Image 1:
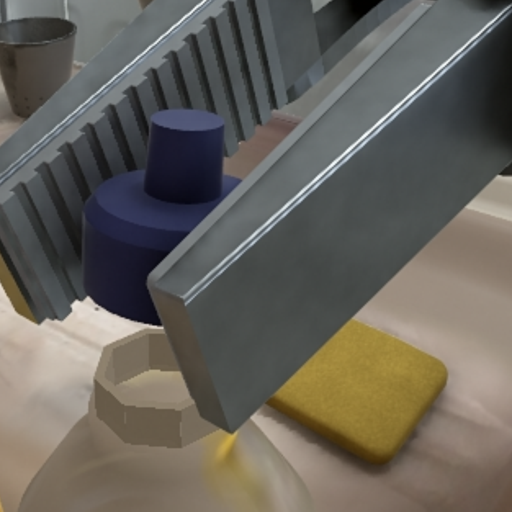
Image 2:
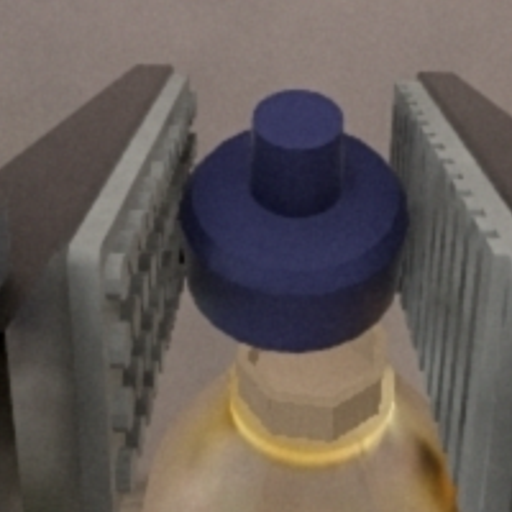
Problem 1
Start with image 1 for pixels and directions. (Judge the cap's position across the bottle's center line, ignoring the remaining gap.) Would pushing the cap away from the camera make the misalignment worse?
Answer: No
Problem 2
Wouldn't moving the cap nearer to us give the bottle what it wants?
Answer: No
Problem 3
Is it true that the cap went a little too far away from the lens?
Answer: No
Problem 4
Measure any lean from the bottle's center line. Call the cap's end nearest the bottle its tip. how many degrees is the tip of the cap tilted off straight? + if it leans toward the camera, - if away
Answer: +6°
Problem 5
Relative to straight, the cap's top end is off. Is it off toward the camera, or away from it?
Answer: away
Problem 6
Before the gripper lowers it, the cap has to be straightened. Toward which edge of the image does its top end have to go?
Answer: Left
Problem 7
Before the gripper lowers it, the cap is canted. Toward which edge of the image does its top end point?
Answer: Right
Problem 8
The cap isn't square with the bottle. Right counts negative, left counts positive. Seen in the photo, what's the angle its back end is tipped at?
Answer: -4°
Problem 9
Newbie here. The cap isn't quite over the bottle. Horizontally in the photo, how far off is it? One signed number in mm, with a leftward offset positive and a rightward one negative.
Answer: -2.2 mm
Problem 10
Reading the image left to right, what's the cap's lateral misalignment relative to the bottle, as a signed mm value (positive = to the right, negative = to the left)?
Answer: +2.2 mm
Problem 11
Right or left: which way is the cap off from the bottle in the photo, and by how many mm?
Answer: Right, 2.2 mm
